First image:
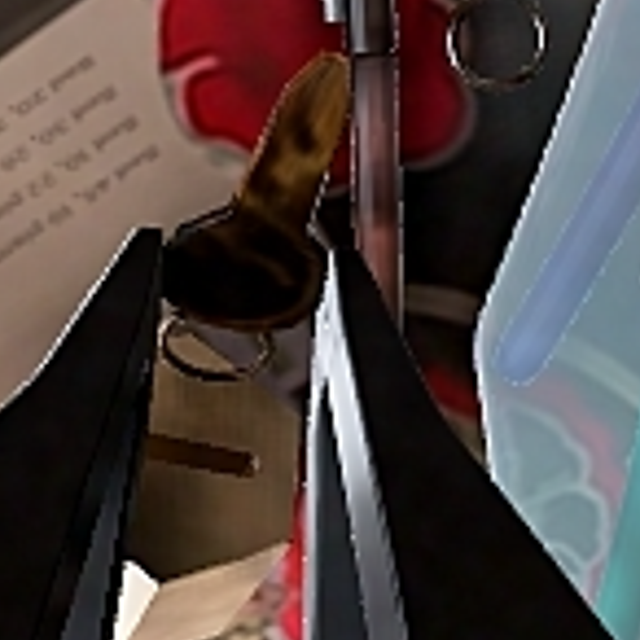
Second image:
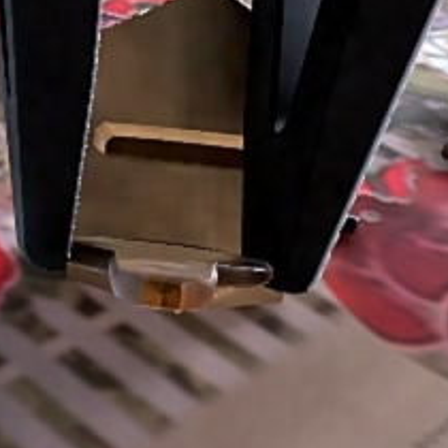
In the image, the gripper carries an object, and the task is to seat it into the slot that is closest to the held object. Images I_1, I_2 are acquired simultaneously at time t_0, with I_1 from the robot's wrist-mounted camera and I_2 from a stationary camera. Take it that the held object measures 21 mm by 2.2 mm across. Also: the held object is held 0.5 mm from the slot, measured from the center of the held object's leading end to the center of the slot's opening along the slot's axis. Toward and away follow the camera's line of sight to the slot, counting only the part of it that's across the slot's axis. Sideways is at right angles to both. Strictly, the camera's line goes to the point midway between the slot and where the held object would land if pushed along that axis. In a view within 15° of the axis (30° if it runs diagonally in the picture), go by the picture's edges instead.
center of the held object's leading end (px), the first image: (201, 377)
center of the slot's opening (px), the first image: (175, 450)
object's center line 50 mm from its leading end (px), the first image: (318, 97)
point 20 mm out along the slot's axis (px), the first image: (214, 366)
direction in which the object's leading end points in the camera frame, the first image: [-0.22, 0.60, 0.77]
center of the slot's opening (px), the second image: (194, 147)
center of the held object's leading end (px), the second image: (163, 248)
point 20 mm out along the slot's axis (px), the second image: (198, 135)
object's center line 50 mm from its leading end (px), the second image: (162, 287)
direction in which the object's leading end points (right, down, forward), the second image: [0.04, -0.07, 1.00]
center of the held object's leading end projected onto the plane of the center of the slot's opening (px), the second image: (163, 248)
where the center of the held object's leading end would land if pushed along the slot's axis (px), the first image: (200, 379)
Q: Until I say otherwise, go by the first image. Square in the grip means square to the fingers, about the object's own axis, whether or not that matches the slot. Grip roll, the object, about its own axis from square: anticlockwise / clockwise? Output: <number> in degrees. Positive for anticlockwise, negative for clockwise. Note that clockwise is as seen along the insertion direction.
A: -1
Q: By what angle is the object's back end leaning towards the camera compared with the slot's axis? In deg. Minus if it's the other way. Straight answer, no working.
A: -1
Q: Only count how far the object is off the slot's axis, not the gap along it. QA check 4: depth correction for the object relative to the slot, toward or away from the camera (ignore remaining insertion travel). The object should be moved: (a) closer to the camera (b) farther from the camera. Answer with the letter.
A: a
